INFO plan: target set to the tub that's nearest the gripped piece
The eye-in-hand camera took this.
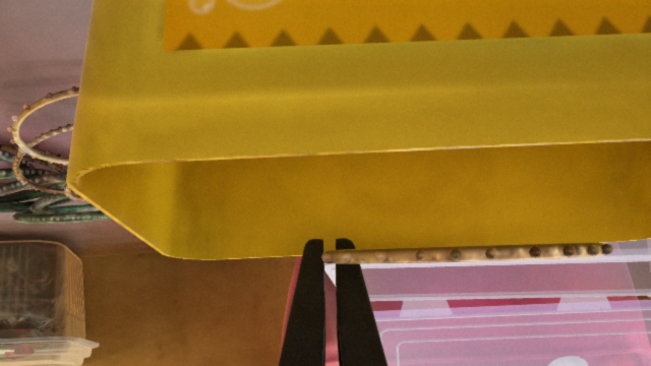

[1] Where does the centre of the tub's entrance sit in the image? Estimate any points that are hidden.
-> [451, 212]
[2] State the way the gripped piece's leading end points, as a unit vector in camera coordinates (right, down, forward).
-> [-0.03, -0.99, 0.11]
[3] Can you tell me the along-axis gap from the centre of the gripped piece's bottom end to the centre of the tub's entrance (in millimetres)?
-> 5.7 mm
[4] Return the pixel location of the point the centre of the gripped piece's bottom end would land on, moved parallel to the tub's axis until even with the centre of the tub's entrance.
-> [454, 219]
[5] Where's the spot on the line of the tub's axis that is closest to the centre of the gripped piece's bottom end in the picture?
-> [454, 240]
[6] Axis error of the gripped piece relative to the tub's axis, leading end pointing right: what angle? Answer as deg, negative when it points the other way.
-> 3
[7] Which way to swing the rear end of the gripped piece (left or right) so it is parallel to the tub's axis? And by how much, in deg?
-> right, 3°
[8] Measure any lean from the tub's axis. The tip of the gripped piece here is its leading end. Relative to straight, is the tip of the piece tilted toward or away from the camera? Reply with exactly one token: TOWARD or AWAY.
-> TOWARD
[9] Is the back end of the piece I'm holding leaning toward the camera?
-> No.
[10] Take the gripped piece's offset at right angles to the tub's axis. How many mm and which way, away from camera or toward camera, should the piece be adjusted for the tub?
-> 6.9 mm toward the camera.
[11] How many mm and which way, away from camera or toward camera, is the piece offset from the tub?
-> 6.9 mm away from the camera.
